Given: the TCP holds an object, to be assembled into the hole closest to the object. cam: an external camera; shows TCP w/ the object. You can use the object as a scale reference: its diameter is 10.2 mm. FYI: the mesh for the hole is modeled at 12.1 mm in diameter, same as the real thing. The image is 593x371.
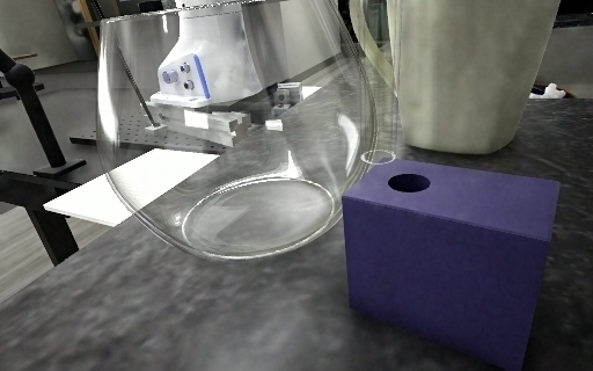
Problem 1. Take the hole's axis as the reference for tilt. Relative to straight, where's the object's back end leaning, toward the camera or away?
It's leaning toward the camera.
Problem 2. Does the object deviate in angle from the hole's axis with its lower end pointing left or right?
Left
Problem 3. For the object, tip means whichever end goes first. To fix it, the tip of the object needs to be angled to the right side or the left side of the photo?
It needs to be angled to the right side.
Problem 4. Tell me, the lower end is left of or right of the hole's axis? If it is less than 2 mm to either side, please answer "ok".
Left
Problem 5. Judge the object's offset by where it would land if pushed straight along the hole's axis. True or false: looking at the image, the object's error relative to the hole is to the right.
False
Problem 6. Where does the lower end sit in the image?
(377, 157)
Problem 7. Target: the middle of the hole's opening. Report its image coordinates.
(408, 182)
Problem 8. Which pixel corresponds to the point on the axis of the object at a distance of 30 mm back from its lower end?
(379, 49)
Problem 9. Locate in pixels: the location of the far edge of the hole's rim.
(408, 173)
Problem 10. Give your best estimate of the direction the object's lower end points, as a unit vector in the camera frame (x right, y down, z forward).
[0.10, 0.86, 0.50]
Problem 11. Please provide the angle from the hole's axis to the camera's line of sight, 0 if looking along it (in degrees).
63 degrees
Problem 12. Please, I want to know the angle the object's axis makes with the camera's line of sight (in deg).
64 degrees
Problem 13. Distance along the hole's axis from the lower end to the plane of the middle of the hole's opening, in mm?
8.7 mm
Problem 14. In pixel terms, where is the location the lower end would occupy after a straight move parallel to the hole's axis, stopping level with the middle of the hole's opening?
(378, 183)
